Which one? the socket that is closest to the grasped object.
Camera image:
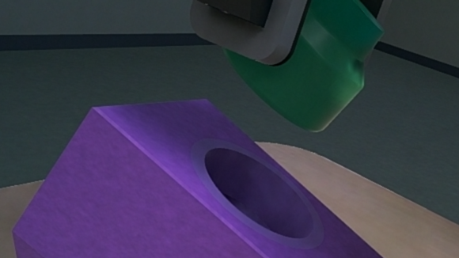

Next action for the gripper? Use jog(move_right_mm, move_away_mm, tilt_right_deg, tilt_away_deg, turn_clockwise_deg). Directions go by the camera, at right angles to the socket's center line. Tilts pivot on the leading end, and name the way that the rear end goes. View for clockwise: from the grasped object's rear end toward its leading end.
jog(14.1, 1.7, -5, 1, 0)
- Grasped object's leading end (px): (274, 85)
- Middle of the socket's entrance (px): (262, 192)
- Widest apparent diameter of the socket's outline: 132 px
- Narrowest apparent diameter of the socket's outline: 51 px
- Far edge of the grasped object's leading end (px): (285, 75)
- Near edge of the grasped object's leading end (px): (259, 98)
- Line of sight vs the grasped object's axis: 75°
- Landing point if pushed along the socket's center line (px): (216, 160)
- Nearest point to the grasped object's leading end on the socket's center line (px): (320, 121)
